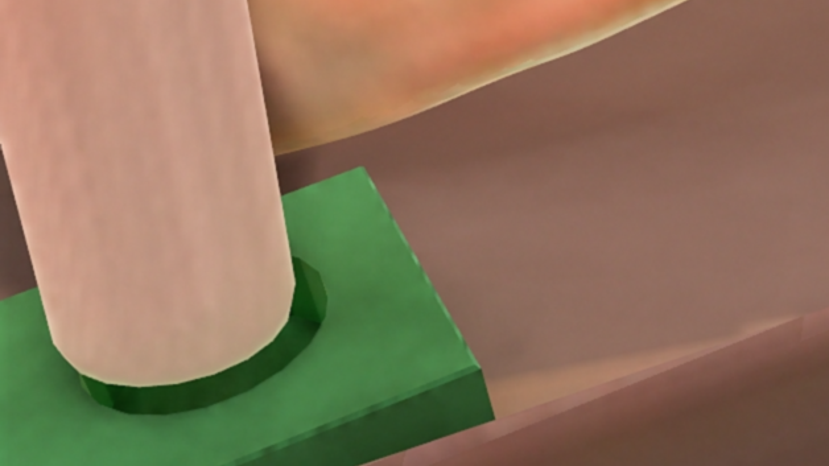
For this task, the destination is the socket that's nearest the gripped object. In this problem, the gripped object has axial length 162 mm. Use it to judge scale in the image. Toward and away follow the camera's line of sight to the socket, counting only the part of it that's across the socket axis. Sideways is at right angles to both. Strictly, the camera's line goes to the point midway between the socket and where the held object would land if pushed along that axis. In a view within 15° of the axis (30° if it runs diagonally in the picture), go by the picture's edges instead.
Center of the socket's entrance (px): [202, 328]
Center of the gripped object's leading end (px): [177, 322]
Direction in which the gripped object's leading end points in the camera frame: [0.08, 0.86, 0.51]
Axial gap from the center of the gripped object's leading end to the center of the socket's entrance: 0.25 cm
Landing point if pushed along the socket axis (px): [182, 335]
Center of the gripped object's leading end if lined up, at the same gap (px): [197, 314]

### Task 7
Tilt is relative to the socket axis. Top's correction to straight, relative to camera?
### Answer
3.0° toward the camera.

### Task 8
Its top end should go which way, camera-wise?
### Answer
Toward the camera.

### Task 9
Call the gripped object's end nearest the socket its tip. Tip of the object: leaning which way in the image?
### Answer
Left

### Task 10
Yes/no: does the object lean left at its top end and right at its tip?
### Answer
no
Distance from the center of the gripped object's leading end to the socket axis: 0.30 cm
